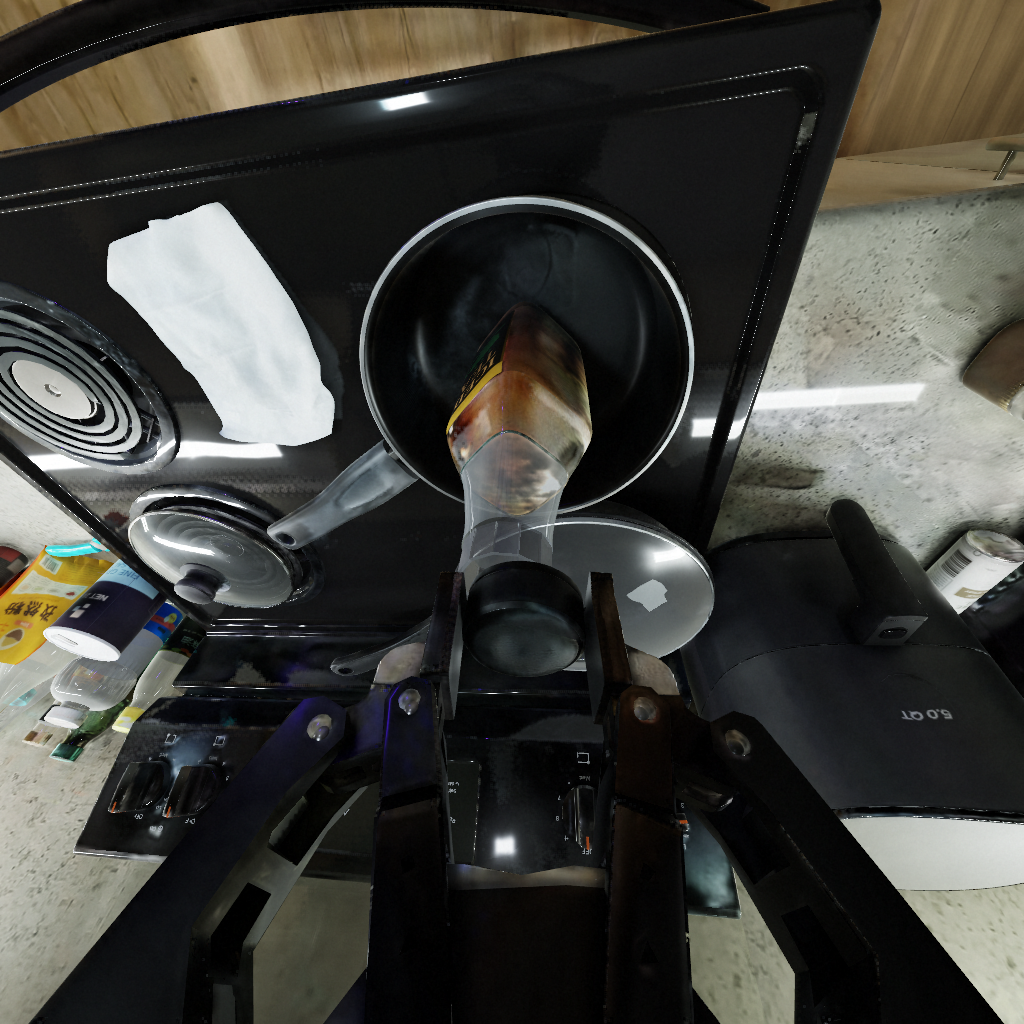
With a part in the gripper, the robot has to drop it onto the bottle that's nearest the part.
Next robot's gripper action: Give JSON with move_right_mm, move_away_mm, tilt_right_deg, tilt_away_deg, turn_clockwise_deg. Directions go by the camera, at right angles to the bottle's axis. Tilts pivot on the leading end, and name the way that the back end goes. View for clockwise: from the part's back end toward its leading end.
{"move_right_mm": -8.1, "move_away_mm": 0.4, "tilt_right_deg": 0, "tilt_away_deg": 8, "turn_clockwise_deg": 0}

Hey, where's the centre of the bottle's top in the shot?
[504, 583]

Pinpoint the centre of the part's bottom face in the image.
[525, 598]

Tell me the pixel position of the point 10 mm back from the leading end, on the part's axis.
[525, 621]

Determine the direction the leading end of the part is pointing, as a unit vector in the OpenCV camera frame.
[0.06, -0.59, 0.81]

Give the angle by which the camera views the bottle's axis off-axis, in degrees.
54

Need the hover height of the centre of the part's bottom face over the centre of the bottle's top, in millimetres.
6.0

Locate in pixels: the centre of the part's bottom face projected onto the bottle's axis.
[502, 597]

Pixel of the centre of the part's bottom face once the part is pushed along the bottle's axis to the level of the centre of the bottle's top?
[526, 584]
